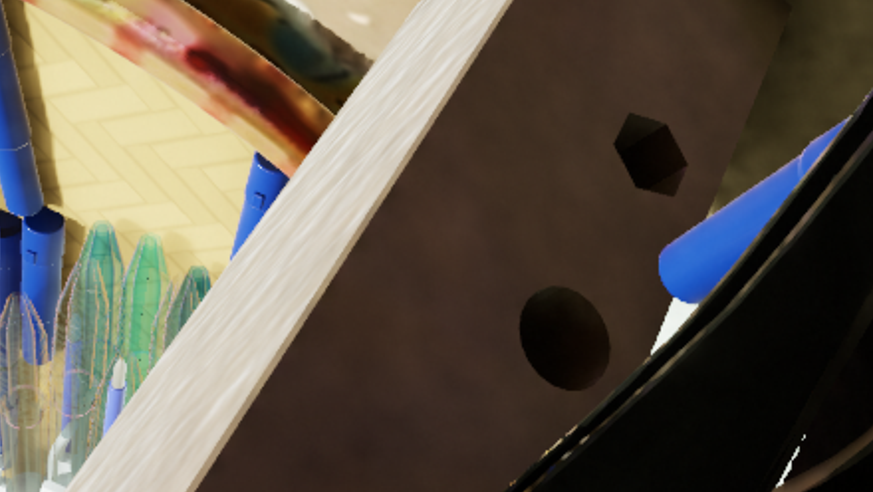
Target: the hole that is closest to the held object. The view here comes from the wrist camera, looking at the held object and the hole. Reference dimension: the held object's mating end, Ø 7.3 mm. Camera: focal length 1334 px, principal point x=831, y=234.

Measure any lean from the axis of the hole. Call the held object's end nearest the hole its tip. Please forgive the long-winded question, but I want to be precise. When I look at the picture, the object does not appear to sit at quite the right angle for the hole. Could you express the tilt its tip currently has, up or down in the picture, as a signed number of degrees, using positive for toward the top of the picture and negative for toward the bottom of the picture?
-4°
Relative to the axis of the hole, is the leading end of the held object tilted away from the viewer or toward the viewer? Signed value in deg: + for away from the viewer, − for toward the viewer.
0
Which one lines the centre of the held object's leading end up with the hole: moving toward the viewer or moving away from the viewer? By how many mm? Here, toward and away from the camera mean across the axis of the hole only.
1.6 mm away
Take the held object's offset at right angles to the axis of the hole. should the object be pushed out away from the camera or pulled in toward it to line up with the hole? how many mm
pushed out away from the camera, 1.6 mm
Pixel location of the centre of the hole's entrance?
x=566, y=338
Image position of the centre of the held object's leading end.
x=683, y=275
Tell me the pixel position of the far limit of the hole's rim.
x=602, y=319
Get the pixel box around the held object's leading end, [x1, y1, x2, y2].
[656, 244, 710, 306]
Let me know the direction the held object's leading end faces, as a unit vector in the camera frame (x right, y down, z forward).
[-0.68, 0.41, 0.61]
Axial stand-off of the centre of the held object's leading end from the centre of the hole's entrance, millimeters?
20.9 mm
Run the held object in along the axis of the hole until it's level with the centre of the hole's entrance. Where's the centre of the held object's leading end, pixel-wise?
x=553, y=341
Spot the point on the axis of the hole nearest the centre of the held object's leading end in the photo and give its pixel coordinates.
x=695, y=272
